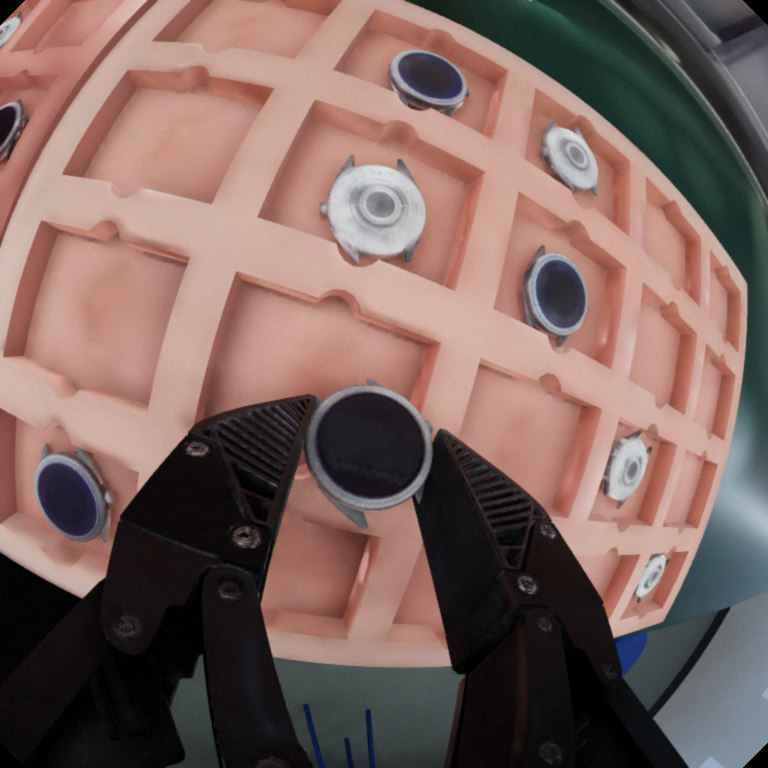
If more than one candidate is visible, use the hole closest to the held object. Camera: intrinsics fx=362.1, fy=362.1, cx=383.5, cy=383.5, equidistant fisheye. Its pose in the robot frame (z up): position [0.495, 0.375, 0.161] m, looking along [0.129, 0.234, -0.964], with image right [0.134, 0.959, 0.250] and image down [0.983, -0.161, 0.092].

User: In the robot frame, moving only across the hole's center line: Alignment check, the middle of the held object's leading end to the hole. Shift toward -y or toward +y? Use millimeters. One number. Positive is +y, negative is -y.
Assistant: -11
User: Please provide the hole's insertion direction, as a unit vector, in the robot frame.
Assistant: [0.00, 0.00, -1.00]
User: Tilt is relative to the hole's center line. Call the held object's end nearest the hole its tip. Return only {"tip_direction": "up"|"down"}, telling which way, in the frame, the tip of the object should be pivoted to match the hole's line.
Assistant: {"tip_direction": "up"}
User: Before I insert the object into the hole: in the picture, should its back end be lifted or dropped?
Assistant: Dropped
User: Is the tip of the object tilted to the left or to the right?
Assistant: The tip is tilted to the left.
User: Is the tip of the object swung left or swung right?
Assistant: It's swung left.
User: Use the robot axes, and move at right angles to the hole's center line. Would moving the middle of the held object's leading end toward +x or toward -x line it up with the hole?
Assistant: -x
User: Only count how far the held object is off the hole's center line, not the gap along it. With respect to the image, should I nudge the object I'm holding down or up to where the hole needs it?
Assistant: up
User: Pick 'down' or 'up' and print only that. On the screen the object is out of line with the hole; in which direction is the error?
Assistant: down
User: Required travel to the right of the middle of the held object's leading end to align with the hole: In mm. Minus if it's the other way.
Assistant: -14
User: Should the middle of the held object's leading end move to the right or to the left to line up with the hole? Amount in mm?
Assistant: 14 mm left
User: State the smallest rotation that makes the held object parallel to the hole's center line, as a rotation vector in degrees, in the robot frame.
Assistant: [8, 30, 0]
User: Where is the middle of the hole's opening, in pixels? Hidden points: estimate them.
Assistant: [318, 386]
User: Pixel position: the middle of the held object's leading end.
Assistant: [365, 451]
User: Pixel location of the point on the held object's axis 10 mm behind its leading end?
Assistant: [372, 443]
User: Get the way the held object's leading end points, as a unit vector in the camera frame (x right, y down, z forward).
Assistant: [-0.27, 0.43, 0.86]
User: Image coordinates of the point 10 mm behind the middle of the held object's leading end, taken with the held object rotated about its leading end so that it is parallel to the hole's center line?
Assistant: [371, 460]
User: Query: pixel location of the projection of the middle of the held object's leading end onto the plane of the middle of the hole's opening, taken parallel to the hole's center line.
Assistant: [358, 442]
